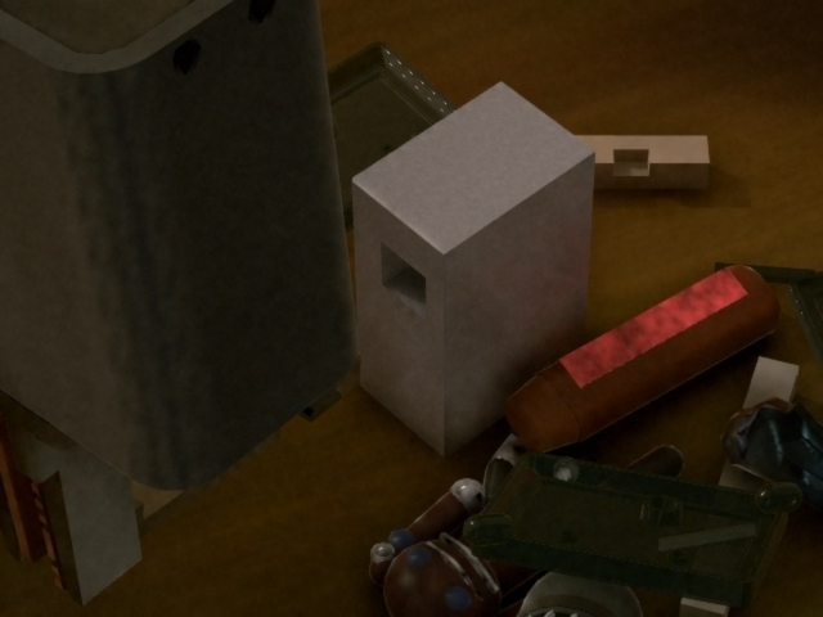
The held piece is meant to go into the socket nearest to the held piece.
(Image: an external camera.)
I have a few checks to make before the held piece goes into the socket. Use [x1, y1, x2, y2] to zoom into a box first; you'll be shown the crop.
[320, 180, 530, 390]
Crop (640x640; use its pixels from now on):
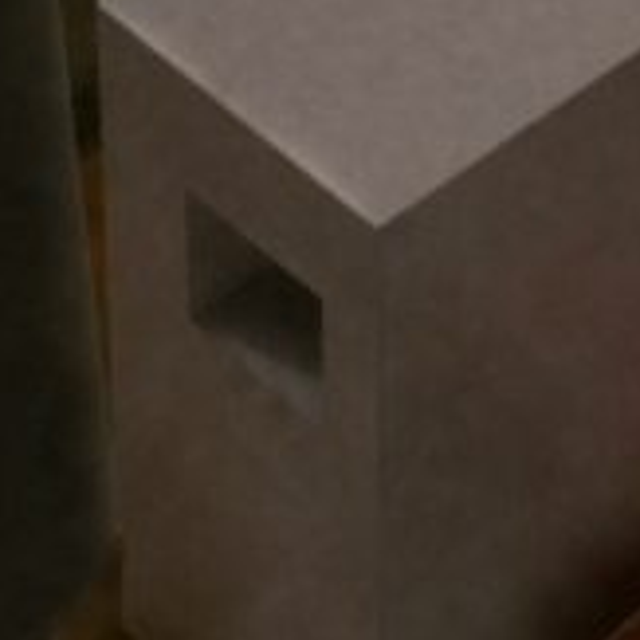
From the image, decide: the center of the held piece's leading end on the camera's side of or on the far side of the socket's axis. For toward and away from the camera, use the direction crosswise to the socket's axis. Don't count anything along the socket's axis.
far side
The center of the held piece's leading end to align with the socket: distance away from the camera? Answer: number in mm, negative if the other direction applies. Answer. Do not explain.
-2.7
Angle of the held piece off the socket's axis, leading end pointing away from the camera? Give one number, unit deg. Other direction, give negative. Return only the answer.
11
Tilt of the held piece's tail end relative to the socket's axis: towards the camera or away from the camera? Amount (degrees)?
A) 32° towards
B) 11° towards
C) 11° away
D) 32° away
B
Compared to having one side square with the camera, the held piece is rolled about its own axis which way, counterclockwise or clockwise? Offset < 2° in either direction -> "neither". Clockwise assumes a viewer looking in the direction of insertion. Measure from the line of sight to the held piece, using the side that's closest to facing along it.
counterclockwise
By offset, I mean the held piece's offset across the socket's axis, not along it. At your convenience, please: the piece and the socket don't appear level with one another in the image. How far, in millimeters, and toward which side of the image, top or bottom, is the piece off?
Toward the bottom, 6.2 mm
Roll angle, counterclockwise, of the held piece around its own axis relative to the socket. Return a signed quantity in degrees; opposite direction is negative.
2
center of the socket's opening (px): (254, 309)
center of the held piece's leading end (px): (72, 544)
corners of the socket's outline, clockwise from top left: (185, 187), (322, 298), (323, 430), (188, 319)
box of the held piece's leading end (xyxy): [20, 463, 126, 624]
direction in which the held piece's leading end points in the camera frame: [0.66, -0.46, 0.60]
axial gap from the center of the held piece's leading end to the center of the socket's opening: 20.1 mm
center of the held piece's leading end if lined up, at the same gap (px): (34, 459)
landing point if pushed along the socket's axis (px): (291, 393)
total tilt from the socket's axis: 11°
